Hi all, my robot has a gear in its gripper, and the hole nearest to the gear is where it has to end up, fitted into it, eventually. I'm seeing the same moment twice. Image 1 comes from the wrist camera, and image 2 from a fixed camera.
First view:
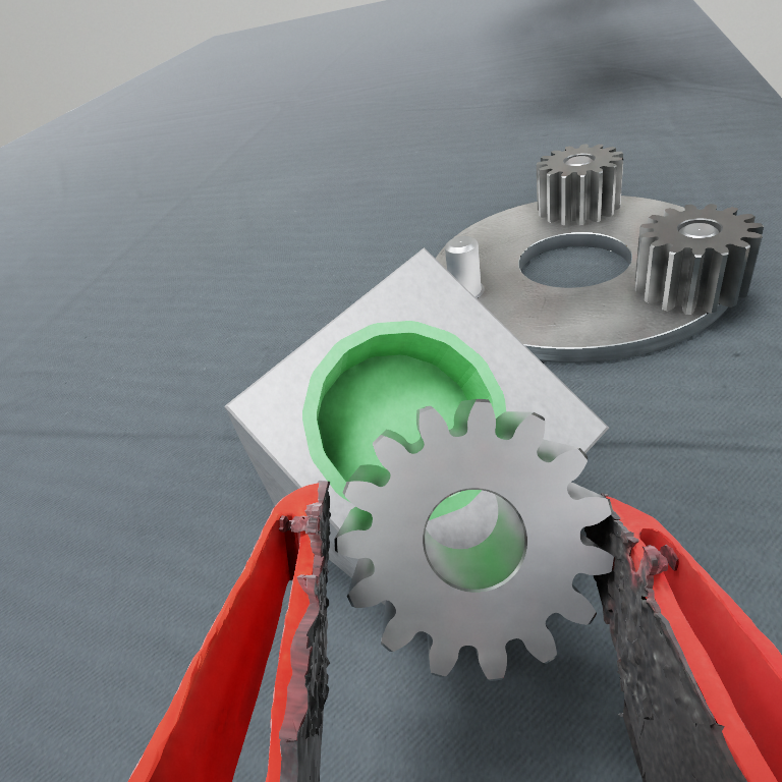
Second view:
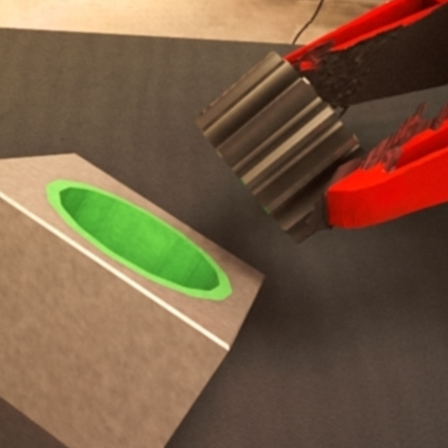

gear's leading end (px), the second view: [246, 181]
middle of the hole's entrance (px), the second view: [140, 235]

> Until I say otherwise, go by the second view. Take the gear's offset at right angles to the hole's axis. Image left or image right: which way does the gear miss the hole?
Image right

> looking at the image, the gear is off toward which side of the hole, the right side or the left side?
the right side
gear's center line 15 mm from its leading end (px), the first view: [467, 525]
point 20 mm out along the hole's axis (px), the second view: [182, 164]
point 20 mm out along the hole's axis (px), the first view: [424, 389]

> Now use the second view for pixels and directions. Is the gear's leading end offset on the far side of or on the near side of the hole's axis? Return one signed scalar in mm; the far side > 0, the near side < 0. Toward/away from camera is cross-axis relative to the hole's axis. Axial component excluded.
20.7

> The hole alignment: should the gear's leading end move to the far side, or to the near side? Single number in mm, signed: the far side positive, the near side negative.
-20.7
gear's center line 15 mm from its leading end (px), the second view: [292, 143]
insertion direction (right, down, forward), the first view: [-0.14, 0.31, 0.94]

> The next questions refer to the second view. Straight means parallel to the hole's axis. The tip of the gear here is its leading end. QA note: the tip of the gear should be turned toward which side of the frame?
Right
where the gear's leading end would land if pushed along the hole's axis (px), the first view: [435, 520]
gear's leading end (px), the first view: [459, 509]
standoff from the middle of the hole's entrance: 21.6 mm
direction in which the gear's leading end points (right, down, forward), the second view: [-0.74, 0.63, 0.23]
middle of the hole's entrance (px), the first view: [407, 415]
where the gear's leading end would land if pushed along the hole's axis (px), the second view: [203, 250]
